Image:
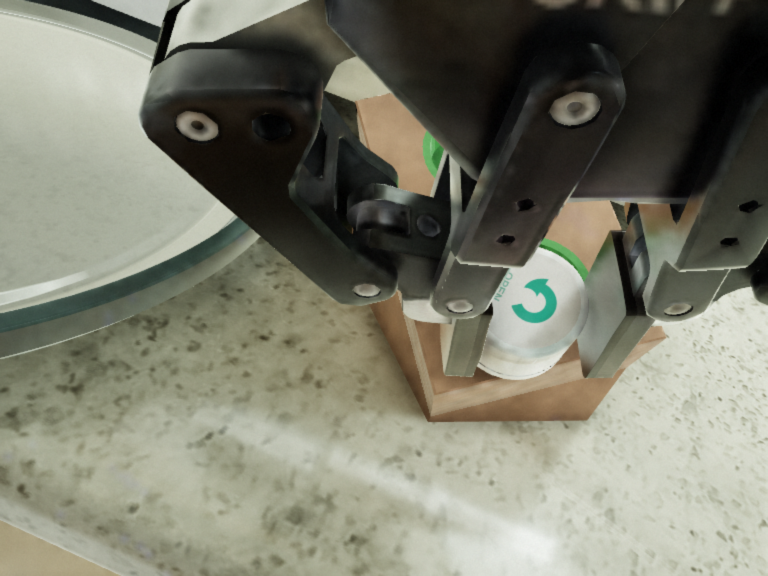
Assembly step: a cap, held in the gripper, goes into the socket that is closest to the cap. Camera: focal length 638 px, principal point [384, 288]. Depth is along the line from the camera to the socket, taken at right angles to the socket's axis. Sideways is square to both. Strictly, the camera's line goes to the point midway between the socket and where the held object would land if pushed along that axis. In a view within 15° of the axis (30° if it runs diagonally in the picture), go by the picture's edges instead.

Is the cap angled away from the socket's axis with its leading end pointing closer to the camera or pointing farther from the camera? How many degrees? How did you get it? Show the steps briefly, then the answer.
Leading end at [511, 326]
20 mm back along its center line: [525, 302]
If it were straight, that would be at [523, 302]
The difference has a component of 0.9 px farther from the camera
At about 3.76 px/mm, that's 0.9 / 3.76 = 0.2 mm
Its back end leans asin(0.2 / 20) = 1° that way, so its leading end points closer to the camera
Final answer: 1° closer
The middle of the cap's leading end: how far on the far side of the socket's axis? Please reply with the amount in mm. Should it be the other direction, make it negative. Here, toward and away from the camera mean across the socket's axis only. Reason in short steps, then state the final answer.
Leading end at [511, 326], socket at [529, 291]
Gap along the axis ≈ 6.2 mm
Pushed straight in, it lands at [508, 332]
Its miss has a component of 46.7 px closer to the camera
Scale that way ≈ 3.23 px/mm
Offset = 46.7 / 3.23 = 14.5 mm
Final answer: -14.5
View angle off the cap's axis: 20°
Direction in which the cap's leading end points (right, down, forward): [0.02, 0.36, 0.93]
